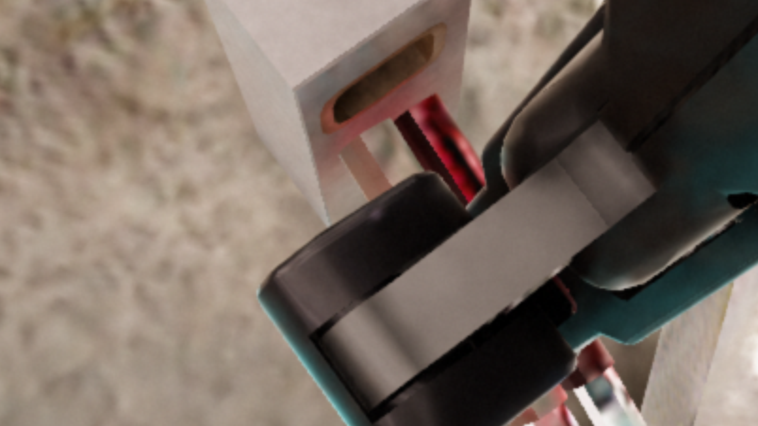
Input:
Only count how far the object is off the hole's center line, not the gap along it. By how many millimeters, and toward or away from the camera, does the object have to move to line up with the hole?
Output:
13.5 mm toward the camera.
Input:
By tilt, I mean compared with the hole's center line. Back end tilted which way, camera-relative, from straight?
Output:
Away from the camera.
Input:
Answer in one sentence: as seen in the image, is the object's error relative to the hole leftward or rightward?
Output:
Its error is leftward.
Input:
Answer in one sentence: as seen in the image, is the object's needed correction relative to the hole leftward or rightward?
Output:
Its needed correction is rightward.
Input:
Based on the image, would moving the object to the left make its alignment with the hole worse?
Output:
Yes
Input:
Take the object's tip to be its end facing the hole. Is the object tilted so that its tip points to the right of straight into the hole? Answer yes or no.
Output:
yes
